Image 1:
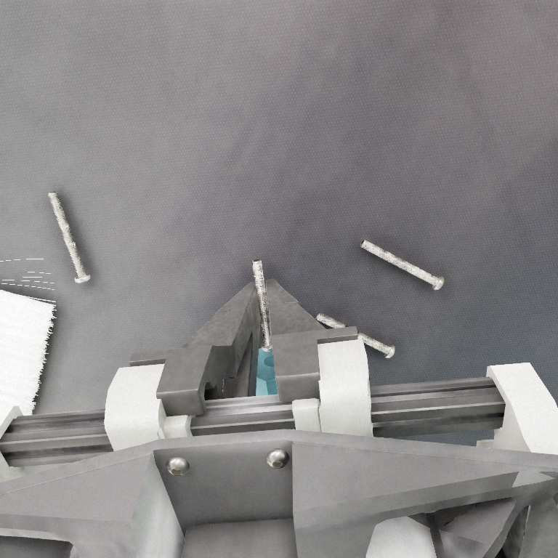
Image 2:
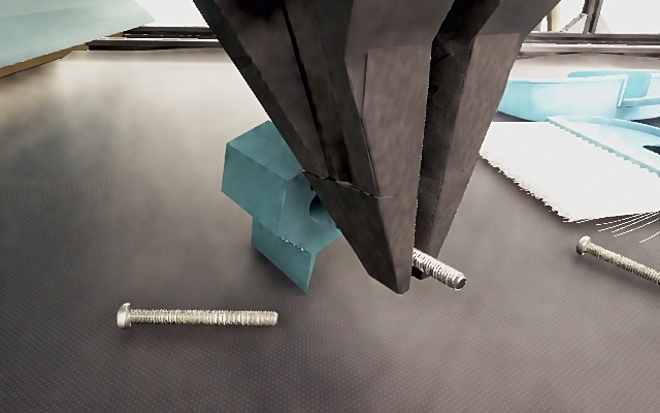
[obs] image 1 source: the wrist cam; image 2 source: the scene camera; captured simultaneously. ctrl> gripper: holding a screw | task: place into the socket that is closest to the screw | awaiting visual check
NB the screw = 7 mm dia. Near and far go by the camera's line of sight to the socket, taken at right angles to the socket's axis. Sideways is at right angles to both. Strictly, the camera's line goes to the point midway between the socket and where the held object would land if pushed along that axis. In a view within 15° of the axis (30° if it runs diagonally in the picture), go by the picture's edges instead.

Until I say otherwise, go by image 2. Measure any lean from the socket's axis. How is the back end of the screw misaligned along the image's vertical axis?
Tilted up

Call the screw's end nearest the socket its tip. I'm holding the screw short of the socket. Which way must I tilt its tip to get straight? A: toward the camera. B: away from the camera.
A

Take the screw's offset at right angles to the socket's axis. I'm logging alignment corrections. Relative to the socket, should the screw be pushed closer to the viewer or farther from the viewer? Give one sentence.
It should be pushed closer to the viewer.

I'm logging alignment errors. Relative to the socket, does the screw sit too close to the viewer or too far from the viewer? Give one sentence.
It sits too far from the viewer.

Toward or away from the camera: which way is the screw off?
Away from the camera
